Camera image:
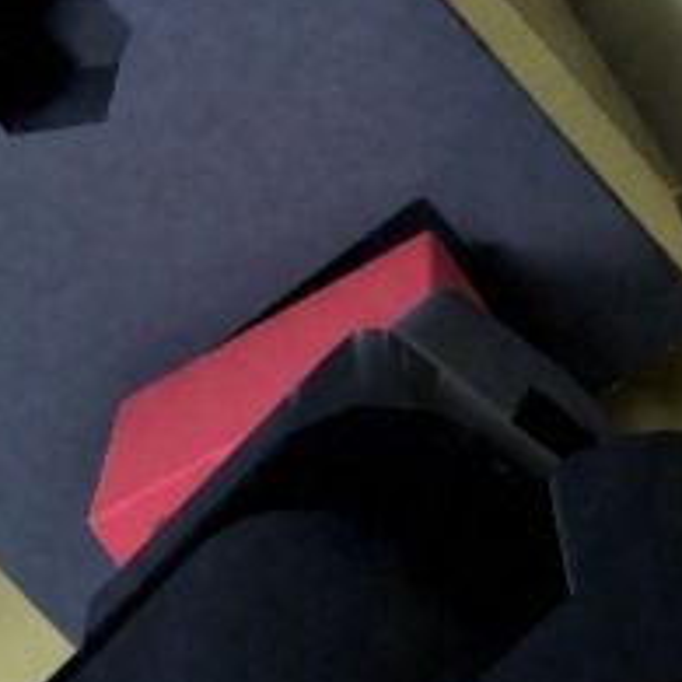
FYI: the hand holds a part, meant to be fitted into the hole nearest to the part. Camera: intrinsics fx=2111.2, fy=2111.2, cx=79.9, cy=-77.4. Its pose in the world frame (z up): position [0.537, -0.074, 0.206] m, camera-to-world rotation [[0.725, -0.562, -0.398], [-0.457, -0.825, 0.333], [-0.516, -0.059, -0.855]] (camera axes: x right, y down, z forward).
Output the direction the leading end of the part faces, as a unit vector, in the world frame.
[-0.12, 0.47, -0.88]
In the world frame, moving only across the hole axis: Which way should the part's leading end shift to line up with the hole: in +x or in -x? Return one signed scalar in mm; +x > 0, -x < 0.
1
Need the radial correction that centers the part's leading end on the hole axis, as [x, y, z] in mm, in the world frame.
[1.1, -0.2, -0.3]
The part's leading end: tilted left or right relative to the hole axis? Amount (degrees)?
Right, 2.6 degrees
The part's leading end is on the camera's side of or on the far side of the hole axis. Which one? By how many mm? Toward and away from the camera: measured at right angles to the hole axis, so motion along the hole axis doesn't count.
0 mm
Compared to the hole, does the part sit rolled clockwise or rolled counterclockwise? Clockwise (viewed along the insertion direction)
Clockwise
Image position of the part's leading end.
(321, 389)
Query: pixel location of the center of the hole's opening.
(334, 374)
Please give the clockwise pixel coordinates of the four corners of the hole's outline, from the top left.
(128, 411), (422, 193), (547, 335), (251, 543)
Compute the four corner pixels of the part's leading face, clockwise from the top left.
(117, 402), (431, 226), (533, 375), (218, 543)
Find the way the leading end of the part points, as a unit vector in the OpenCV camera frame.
[0.15, -0.26, 0.95]
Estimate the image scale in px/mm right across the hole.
11.8
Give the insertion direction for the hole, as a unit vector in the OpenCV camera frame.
[0.11, -0.28, 0.95]
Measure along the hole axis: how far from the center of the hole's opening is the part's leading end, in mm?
2 mm
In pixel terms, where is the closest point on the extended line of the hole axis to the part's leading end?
(334, 385)
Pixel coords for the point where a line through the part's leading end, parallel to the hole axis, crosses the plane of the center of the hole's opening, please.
(321, 378)
